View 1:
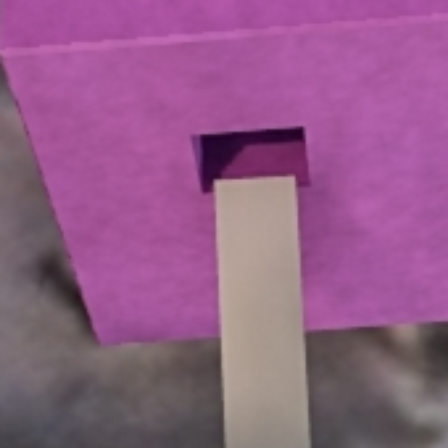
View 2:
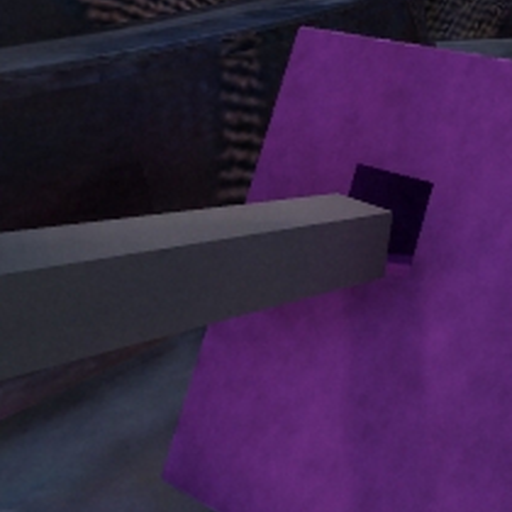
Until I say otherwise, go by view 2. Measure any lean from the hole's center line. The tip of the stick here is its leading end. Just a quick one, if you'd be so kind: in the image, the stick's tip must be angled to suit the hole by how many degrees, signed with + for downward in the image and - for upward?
+12°
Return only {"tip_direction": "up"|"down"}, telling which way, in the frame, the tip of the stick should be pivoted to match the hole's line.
{"tip_direction": "down"}
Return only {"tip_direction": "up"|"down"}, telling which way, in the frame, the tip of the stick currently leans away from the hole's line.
{"tip_direction": "up"}
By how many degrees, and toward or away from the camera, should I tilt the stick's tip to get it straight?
2 degrees, away from the camera.
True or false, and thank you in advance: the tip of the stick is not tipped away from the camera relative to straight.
True
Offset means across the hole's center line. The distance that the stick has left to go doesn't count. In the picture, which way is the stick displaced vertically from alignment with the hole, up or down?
Down
